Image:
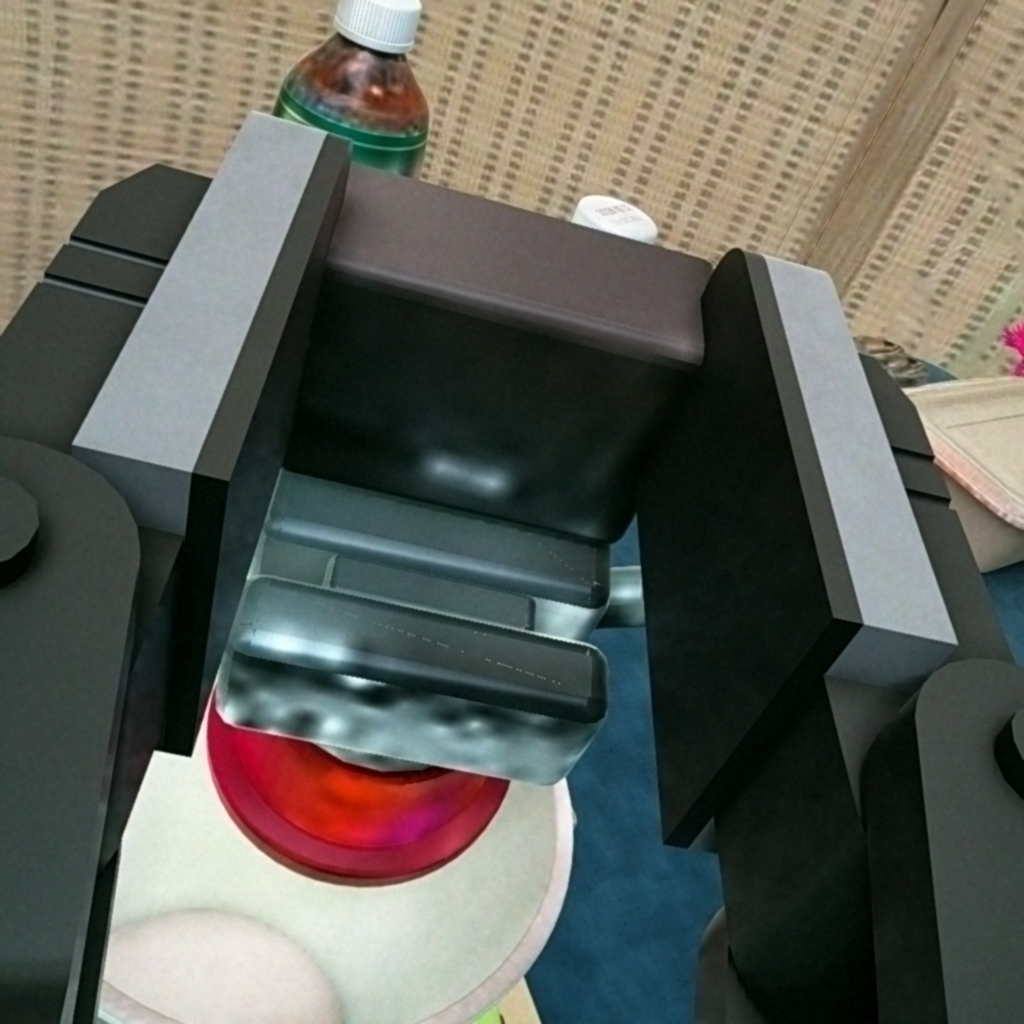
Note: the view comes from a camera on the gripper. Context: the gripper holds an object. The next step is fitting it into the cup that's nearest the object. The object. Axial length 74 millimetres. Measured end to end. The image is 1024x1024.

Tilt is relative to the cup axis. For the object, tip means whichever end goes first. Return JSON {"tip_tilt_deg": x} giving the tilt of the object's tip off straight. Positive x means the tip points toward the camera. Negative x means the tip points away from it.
{"tip_tilt_deg": -12}

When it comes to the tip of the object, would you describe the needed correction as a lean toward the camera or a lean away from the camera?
Toward

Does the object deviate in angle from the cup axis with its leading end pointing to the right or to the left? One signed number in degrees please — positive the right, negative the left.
+1

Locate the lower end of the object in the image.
(360,743)

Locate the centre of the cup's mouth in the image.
(301,767)

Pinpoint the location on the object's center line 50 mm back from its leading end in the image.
(449,492)

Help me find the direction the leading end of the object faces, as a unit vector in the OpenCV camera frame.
[-0.26, 0.61, 0.75]

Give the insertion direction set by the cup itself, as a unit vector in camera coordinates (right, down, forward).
[-0.31, 0.74, 0.59]

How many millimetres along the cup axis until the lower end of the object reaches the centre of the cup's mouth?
7.0 mm

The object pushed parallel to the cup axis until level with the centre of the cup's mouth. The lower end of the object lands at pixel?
(348,777)
